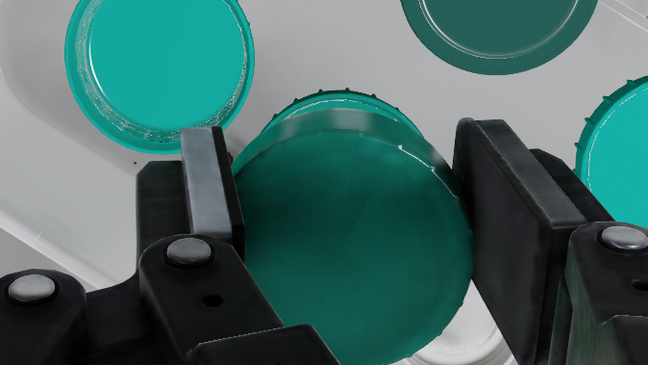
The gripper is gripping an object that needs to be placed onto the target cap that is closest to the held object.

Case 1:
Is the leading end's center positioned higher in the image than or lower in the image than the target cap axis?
higher

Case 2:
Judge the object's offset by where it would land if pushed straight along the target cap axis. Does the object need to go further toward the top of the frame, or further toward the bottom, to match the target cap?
Further toward the bottom

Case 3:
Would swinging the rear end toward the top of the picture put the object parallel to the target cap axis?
yes

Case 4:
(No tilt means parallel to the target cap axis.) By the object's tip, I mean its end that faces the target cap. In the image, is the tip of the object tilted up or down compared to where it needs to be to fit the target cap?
up

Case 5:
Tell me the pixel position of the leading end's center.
(338, 230)

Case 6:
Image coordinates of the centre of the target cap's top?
(338, 187)

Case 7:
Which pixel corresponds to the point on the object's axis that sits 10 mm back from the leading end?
(338, 254)

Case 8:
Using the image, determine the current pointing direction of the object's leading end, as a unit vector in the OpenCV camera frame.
[0.16, -0.27, 0.95]

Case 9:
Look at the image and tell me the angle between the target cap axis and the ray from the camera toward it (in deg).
15

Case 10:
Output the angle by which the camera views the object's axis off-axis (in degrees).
22

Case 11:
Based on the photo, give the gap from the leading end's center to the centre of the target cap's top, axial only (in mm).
49.8

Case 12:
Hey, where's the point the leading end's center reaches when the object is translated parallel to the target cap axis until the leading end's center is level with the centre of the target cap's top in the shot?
(339, 158)

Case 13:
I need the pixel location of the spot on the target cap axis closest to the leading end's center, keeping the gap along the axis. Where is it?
(337, 266)

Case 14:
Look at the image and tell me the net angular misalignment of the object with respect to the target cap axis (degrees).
5
